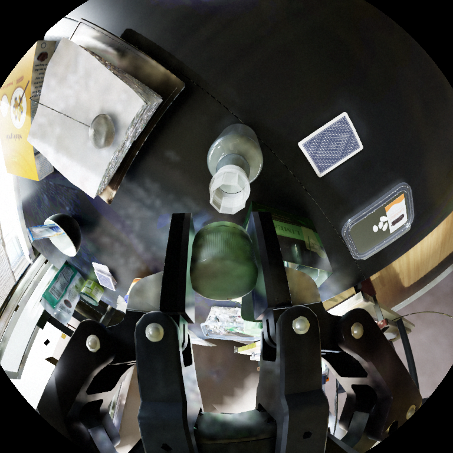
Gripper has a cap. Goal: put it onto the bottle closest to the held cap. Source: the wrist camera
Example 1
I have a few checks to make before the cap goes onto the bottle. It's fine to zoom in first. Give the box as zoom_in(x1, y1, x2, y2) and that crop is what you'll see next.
zoom_in(100, 140, 290, 330)
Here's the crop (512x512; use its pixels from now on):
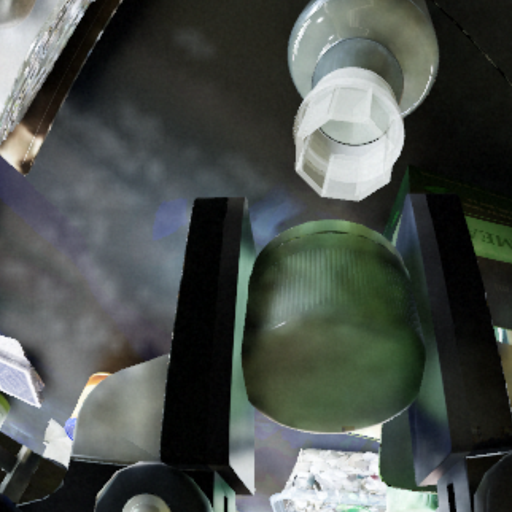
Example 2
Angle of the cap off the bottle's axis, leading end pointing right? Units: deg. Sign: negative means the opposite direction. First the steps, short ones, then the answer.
Leading end at (328, 286)
20 mm back along its center line: (333, 384)
If it were straight, that would be at (311, 391)
The difference has a component of 20.3 px right
At about 7.74 px/mm, that's 20.3 / 7.74 = 2.6 mm
Its rear end leans asin(2.6 / 20) = 7° that way, so its leading end points left
So: -7
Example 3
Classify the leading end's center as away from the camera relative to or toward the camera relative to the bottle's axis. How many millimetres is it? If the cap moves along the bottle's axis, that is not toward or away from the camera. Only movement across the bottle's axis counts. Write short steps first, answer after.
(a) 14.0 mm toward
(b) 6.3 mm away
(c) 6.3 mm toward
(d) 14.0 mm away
Leading end at (328, 286), bottle at (344, 158)
Gap along the axis ≈ 29.4 mm
Pushed straight on, it lands at (345, 186)
Its miss has a component of 26.8 px away from the camera
Scale that way ≈ 4.23 px/mm
Offset = 26.8 / 4.23 = 6.3 mm
So: b
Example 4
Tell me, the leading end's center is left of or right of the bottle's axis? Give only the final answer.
right
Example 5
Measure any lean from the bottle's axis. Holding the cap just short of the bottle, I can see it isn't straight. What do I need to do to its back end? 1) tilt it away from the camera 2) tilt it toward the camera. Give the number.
1
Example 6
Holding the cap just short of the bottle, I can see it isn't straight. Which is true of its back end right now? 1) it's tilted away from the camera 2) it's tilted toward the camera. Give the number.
2
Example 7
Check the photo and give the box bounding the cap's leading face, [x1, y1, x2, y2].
[250, 218, 406, 341]
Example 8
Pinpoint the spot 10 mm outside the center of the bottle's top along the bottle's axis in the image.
(339, 185)
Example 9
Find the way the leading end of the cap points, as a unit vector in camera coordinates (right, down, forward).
[-0.05, -0.55, 0.84]
